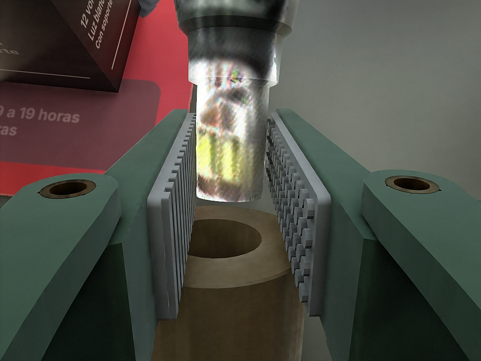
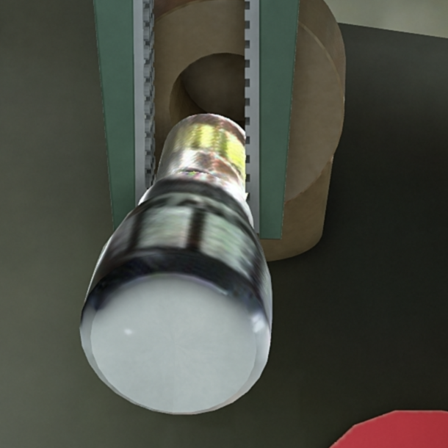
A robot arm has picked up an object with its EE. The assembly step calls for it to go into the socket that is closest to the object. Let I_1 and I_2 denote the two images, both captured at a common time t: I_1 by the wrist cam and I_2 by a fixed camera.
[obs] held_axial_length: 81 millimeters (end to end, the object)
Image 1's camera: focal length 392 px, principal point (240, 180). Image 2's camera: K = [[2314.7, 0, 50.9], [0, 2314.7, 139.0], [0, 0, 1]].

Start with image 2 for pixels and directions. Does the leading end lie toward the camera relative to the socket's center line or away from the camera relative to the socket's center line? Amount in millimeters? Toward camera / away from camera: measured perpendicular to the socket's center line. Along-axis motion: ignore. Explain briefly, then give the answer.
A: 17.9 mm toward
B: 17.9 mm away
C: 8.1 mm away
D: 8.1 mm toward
Image 2: leading end at (208, 154), socket at (227, 109)
Image 1: leading end at (228, 195), socket at (214, 236)
Let g be the gap along the axis, d the offset away from image 2's camera, and s the offset to the right in image 2
s ≈ -2.3 mm
In image 2 it looks 10.7 mm out along the axis: 0.31 g + 0.95 d + 0.01 s = 10.7
In image 1 it looks 11.9 mm out along the axis: 0.92 g + 0.39 d + 0.09 s = 11.9
Solving: g = 9.7 mm, d = 8.1 mm
So: C
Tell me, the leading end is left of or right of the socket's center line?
Left
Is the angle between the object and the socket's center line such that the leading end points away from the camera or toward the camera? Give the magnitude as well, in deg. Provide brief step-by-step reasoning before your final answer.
If it were straight, the object would be seen about 20° from end-on
It's seen about 28° from end-on
Its back end leans 28 - 20 = 8° away from the camera, so its leading end points toward the camera
So: Toward, 8°
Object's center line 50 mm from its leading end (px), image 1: (235, 18)
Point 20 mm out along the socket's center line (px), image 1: (215, 167)
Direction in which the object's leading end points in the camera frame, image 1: [-0.04, 0.99, 0.13]
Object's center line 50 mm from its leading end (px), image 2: (187, 265)
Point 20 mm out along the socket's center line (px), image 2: (221, 137)
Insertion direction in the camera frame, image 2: [0.13, -0.32, 0.94]
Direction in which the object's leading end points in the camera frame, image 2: [0.15, -0.45, 0.88]
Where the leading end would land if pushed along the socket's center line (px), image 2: (211, 140)
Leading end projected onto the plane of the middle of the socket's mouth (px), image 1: (227, 226)
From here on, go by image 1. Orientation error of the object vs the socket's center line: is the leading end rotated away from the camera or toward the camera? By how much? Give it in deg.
Toward, 8°
